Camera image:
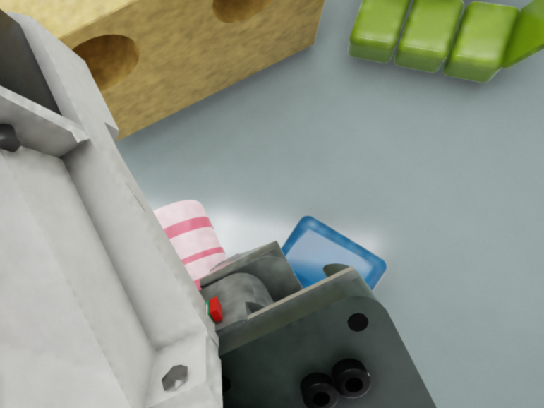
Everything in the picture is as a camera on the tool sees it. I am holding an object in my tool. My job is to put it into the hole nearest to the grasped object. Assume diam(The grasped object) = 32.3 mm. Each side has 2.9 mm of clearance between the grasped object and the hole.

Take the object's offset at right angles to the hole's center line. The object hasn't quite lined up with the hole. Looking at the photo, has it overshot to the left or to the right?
It has overshot to the left.
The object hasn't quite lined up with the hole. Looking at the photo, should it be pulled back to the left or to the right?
It should be pulled back to the right.
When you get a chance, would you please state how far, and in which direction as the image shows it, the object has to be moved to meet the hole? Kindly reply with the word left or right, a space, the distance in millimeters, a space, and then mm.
right 2 mm
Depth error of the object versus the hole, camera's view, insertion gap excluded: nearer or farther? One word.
farther
